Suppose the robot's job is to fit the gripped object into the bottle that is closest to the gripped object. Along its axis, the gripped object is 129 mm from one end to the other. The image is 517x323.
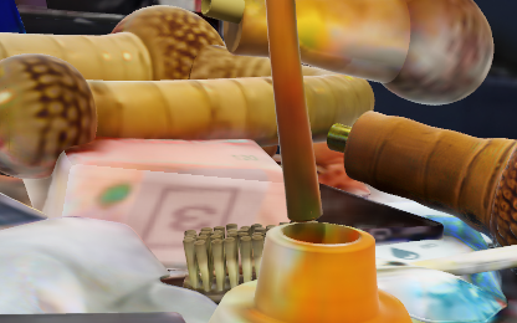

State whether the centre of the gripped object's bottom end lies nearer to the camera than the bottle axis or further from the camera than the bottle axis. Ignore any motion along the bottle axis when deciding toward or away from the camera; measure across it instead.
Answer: further
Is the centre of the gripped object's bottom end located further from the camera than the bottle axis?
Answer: yes
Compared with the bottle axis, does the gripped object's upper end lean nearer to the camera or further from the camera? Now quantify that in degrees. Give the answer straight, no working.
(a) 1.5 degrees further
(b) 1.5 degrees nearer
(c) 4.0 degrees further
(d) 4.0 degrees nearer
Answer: c
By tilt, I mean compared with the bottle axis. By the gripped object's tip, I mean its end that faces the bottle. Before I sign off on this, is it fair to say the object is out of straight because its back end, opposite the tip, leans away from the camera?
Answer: Yes
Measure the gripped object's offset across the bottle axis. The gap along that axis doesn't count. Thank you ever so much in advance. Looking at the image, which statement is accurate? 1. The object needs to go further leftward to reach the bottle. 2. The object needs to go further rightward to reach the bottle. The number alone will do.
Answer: 2
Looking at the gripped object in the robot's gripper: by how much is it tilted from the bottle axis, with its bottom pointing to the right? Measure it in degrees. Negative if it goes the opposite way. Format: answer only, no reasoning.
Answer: 7.1
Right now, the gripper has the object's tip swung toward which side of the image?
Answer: Right
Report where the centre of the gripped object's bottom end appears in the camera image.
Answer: (305, 219)
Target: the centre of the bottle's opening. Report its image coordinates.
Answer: (321, 233)
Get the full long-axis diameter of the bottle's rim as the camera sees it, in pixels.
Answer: 77
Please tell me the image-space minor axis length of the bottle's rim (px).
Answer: 21
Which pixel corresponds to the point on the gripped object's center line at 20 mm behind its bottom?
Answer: (299, 117)
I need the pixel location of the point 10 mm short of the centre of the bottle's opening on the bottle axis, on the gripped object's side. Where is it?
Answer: (324, 182)
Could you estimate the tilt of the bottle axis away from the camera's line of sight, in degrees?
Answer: 73.9
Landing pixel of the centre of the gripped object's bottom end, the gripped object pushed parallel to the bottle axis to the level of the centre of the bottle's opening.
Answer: (304, 226)
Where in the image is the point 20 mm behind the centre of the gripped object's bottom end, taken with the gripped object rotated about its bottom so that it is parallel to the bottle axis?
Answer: (311, 118)
